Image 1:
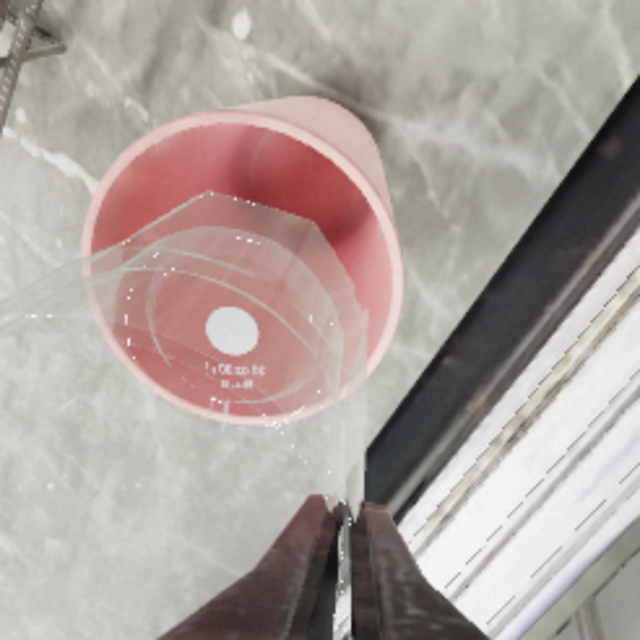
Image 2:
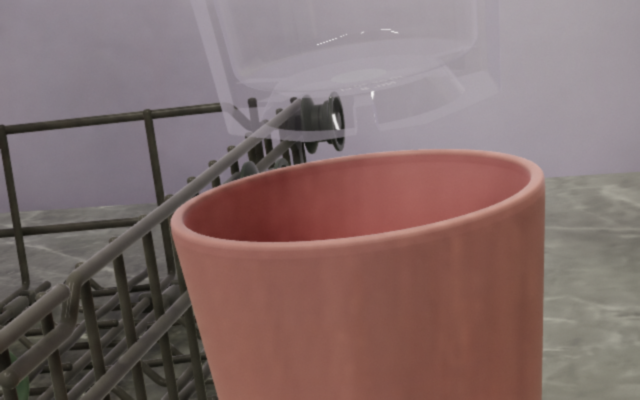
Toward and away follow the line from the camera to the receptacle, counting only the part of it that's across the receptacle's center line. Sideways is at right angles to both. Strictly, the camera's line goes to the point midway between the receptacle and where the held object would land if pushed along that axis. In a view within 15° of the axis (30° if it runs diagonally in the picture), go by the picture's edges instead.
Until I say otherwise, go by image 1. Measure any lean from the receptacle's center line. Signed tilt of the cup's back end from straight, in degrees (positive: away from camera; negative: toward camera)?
+4°
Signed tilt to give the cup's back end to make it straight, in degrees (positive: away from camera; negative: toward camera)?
-4°
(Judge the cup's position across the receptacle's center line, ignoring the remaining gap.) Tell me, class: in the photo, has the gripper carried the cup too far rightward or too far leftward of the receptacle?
It has carried it too far rightward.
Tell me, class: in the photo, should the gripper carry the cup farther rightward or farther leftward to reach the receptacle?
It should carry it farther leftward.
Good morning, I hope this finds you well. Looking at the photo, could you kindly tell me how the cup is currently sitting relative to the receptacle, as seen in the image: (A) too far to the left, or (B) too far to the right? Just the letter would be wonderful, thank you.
B
